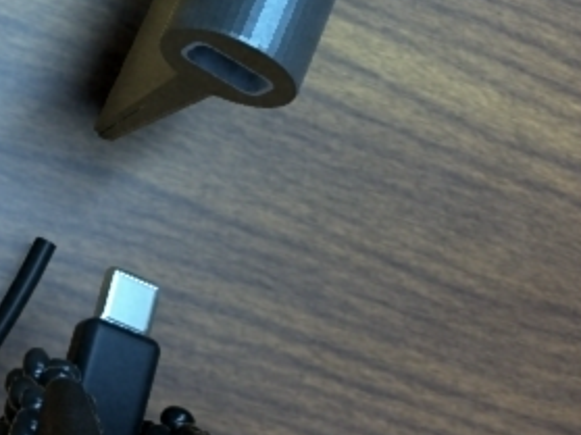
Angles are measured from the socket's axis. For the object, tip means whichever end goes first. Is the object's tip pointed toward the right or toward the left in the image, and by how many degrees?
Toward the left, 8°
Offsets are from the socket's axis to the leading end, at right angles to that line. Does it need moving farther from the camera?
Yes.
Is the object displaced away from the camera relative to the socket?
No
